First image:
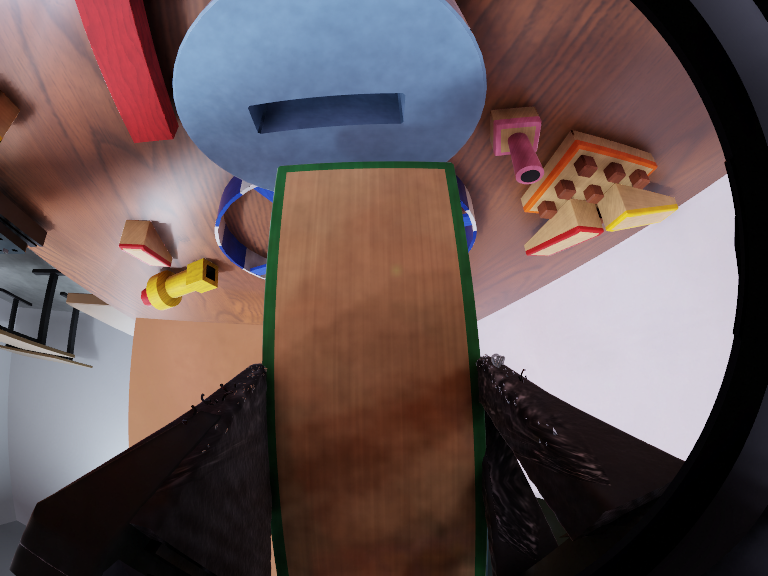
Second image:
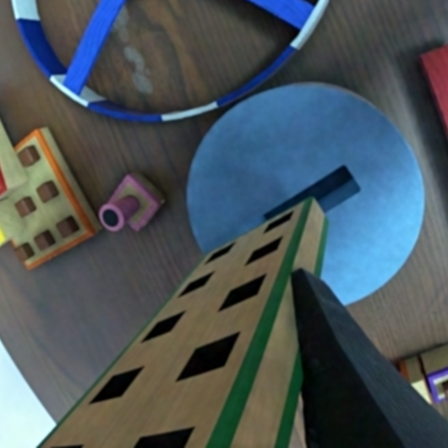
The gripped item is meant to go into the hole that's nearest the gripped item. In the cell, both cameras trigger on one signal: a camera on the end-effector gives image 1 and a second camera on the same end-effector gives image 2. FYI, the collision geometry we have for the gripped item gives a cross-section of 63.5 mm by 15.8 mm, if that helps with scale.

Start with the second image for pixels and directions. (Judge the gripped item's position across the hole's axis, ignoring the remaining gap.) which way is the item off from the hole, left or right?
left
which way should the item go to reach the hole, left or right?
right
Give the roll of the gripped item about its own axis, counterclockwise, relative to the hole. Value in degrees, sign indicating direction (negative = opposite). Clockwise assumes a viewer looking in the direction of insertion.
-2
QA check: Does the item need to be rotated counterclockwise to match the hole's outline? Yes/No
Yes
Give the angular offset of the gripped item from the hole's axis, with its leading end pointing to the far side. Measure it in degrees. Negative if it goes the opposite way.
+1
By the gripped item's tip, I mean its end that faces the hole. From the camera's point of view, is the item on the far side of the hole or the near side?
The far side
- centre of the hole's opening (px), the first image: (326, 112)
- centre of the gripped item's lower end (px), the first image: (365, 172)
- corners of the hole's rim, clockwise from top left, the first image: (247, 106), (405, 93), (403, 123), (258, 134)
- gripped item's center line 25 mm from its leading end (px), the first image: (367, 232)
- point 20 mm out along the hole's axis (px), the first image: (323, 145)
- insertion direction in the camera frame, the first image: [-0.04, -0.94, 0.33]
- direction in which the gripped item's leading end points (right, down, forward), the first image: [-0.04, -0.96, 0.29]
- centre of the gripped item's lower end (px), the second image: (265, 239)
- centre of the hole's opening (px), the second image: (302, 208)
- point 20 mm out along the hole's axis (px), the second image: (299, 221)
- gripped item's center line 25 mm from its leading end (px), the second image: (253, 260)
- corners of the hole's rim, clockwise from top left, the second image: (246, 225), (344, 163), (362, 190), (263, 249)
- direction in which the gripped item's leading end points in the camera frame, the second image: [0.20, -0.10, 0.98]
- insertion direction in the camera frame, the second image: [0.17, -0.13, 0.98]
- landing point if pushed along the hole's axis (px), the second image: (274, 217)
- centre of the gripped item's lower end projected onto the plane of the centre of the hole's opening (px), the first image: (364, 116)
